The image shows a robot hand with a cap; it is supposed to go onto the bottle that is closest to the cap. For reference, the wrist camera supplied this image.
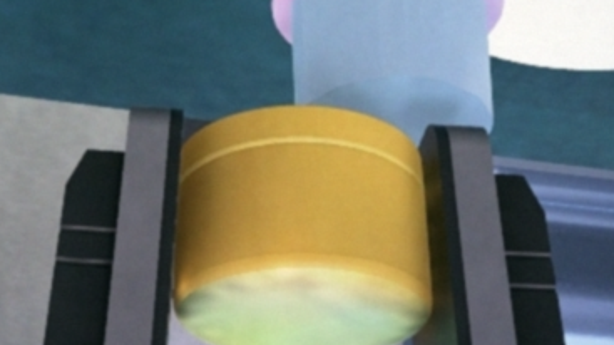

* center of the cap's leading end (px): [298, 167]
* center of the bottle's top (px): [393, 126]
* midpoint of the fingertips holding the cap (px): [300, 191]
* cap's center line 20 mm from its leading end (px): [300, 312]
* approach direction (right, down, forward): [0.04, -0.84, 0.53]
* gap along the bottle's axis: 8.8 mm
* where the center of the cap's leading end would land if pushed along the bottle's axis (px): [298, 109]

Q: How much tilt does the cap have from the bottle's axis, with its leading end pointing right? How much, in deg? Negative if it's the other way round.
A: -1

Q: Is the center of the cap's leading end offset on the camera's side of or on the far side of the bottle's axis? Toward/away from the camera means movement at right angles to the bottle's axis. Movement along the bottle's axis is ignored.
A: camera's side

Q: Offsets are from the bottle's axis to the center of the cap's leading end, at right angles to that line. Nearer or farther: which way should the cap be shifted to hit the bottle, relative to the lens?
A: Farther
